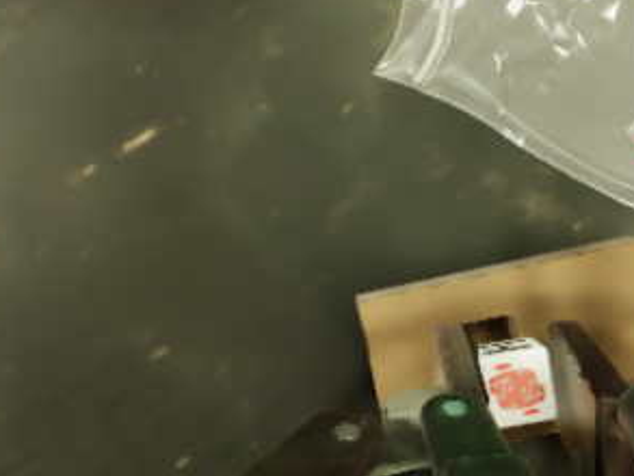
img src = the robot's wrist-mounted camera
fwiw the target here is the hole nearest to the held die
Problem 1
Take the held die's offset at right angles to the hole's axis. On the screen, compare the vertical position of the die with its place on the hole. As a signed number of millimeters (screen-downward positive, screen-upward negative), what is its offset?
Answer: +4.0 mm
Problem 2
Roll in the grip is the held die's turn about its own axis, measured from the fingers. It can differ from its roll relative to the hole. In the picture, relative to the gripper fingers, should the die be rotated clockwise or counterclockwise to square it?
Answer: It should be rotated clockwise.
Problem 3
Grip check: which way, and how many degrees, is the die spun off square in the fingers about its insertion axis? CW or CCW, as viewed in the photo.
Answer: CCW 8°
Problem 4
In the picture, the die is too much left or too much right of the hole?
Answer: Too much right
